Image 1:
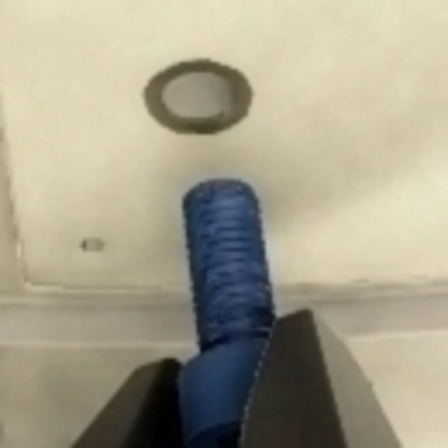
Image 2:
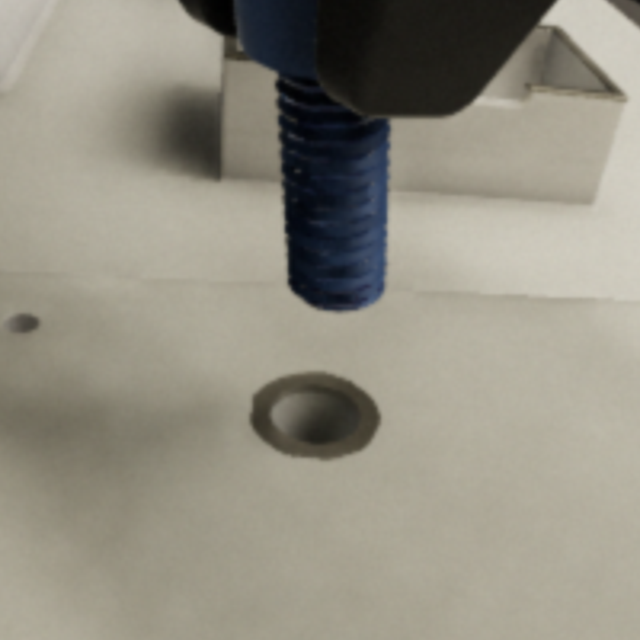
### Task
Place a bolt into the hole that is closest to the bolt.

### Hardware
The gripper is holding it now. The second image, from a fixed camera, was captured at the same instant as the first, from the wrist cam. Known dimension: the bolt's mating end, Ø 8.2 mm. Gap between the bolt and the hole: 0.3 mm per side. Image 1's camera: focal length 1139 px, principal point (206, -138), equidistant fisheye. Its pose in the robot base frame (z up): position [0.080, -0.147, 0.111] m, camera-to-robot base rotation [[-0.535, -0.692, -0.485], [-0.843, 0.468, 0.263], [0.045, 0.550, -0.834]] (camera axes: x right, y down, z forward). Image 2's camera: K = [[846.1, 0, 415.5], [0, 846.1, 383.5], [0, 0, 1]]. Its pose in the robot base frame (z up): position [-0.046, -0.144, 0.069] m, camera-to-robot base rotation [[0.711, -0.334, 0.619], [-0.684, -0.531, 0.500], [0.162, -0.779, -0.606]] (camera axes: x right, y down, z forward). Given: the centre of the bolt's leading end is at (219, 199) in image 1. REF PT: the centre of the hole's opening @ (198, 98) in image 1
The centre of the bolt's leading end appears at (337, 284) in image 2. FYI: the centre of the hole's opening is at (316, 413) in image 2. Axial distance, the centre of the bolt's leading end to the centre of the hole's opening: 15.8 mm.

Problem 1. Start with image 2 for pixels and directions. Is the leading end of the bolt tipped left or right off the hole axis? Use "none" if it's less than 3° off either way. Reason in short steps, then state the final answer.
Leading end at (337, 284)
10 mm back along its center line: (335, 178)
If it were straight, that would be at (350, 175)
The difference has a component of 14.8 px left
At about 13.04 px/mm, that's 14.8 / 13.04 = 1.1 mm
Its tail end leans asin(1.1 / 10) = 6° that way, so its leading end points right
=> right
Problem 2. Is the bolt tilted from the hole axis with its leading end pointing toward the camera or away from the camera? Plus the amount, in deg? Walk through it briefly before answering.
Leading end at (337, 284)
10 mm back along its center line: (335, 178)
If it were straight, that would be at (350, 175)
The difference has a component of 4.5 px toward the camera
At about 5.52 px/mm, that's 4.5 / 5.52 = 0.8 mm
Its tail end leans asin(0.8 / 10) = 5° that way, so its leading end points away from the camera
=> away, 5°
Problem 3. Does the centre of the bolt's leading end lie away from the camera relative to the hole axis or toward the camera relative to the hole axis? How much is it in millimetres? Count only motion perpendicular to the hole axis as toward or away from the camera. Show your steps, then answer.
Image 2: leading end at (337, 284), hole at (316, 413)
Image 1: leading end at (219, 199), hole at (198, 98)
Let g be the gap along the axis, d the offset away from image 2's camera, and s the offset to the right in image 2
s ≈ 0.5 mm
In image 2 it looks 11.0 mm out along the axis: 0.76 g + 0.65 d = 11.0
In image 1 it looks 1.6 mm across the axis (right is positive): -0.98 d + 0.22 s = 1.6
Solving: g = 15.8 mm, d = -1.5 mm
=> toward, 1.5 mm
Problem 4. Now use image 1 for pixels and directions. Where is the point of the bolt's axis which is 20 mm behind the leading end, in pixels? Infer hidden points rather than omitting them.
(241, 365)
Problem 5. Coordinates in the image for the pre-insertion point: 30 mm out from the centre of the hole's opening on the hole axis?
(210, 307)
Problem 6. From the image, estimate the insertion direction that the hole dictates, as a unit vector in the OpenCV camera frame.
[-0.04, -0.55, 0.83]
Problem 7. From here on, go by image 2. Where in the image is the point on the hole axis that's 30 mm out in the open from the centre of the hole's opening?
(351, 114)
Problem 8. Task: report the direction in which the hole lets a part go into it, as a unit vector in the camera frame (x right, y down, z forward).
[-0.16, 0.78, 0.61]
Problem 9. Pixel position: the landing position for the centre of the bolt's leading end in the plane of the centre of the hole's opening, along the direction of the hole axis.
(319, 424)
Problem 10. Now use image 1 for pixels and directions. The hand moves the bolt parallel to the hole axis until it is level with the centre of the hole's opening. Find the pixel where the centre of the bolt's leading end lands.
(212, 96)
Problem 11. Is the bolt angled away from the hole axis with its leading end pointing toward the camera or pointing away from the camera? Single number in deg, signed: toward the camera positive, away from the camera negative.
7
